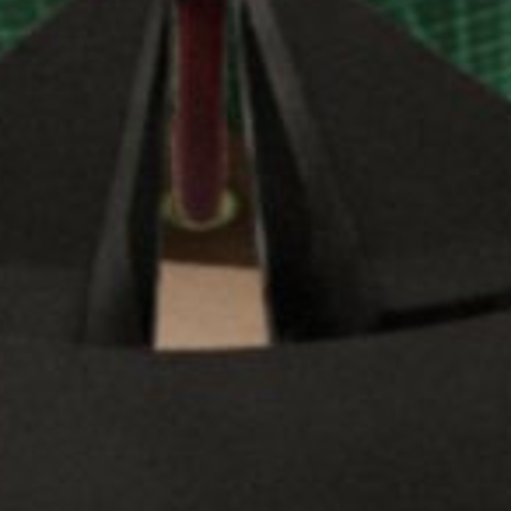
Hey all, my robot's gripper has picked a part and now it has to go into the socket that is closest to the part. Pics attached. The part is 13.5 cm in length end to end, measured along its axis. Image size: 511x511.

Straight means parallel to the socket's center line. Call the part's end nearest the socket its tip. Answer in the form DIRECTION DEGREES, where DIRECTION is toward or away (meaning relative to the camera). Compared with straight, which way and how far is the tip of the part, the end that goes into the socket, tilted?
toward 3
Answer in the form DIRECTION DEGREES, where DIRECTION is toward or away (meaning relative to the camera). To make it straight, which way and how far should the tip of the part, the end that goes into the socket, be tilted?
away 3
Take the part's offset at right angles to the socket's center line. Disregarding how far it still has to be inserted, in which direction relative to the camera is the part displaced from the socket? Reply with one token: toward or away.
toward
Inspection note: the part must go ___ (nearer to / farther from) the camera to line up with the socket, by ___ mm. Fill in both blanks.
Farther from, 5 mm
